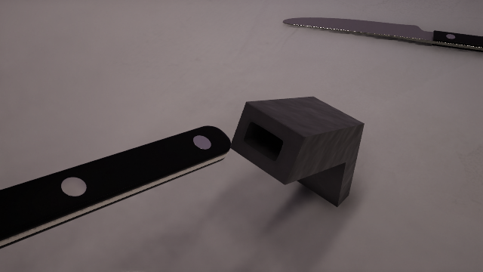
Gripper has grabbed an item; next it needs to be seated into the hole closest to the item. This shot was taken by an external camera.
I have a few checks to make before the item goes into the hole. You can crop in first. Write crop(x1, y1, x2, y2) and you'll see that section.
crop(90, 20, 330, 260)
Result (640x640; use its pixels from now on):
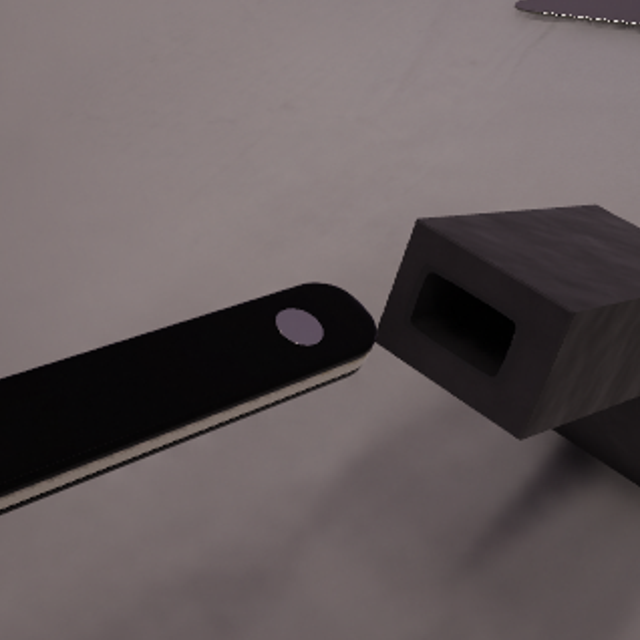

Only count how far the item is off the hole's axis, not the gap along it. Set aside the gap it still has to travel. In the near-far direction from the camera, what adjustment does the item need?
Move it nearer the camera.

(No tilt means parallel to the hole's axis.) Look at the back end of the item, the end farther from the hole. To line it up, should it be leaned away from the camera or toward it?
Toward it

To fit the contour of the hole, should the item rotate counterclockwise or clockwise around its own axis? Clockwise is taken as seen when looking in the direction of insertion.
Counterclockwise

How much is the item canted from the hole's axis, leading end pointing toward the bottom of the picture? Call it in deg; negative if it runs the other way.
-7

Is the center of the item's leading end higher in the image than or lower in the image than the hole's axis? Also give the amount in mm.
3.5 mm higher
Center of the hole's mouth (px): (461, 323)
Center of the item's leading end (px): (359, 318)
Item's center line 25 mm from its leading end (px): (215, 369)
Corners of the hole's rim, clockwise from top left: (428, 268), (519, 323), (495, 381), (407, 324)
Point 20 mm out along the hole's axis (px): (374, 342)
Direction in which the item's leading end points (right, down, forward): [0.67, -0.24, 0.71]
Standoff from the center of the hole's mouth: 16.1 mm
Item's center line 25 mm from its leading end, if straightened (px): (226, 342)
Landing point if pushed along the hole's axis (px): (429, 305)
